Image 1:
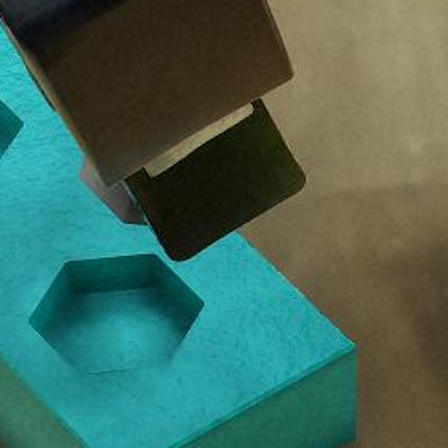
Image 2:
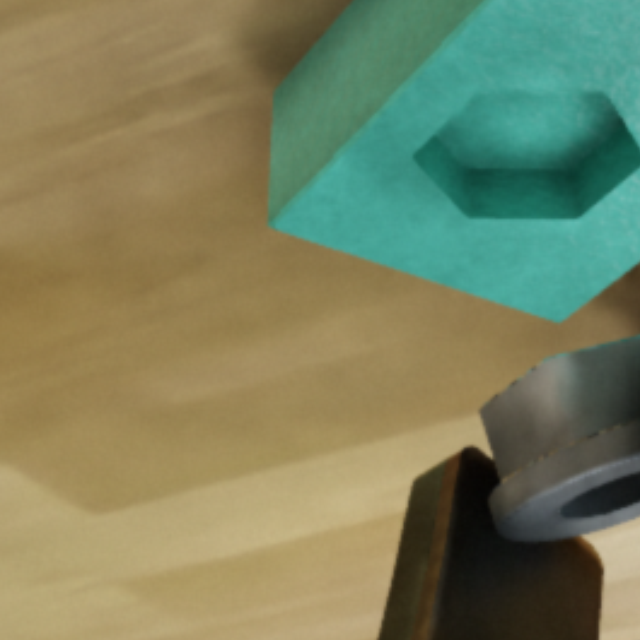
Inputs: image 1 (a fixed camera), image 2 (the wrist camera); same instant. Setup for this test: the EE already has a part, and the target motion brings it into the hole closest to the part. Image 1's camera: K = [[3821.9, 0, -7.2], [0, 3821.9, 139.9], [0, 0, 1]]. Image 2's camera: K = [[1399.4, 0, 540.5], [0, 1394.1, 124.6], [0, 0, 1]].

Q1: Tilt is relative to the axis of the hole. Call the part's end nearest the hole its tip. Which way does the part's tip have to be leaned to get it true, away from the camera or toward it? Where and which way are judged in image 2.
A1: Away

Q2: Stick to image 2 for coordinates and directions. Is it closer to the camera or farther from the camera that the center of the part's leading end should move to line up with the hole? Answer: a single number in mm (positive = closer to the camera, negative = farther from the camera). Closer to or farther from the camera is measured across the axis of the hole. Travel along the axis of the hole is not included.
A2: 6

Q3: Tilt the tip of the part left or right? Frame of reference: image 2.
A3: Right

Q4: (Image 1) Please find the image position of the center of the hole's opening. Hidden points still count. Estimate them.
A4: (116, 312)

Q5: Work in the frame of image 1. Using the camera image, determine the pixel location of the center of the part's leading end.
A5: (154, 187)

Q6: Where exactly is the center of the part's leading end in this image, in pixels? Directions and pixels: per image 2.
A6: (581, 381)

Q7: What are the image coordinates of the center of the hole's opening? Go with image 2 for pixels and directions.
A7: (531, 158)

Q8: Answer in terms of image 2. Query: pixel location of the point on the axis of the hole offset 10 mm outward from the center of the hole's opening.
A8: (539, 235)

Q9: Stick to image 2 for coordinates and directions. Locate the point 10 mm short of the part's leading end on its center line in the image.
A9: (614, 477)

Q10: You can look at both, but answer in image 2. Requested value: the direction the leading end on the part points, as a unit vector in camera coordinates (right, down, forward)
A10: [-0.30, -0.83, 0.48]

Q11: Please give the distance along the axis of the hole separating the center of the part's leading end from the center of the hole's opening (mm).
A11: 24

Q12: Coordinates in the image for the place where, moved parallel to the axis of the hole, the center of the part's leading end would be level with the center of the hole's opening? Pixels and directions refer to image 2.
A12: (558, 188)

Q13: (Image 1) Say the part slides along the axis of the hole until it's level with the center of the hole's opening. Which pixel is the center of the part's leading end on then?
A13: (159, 305)
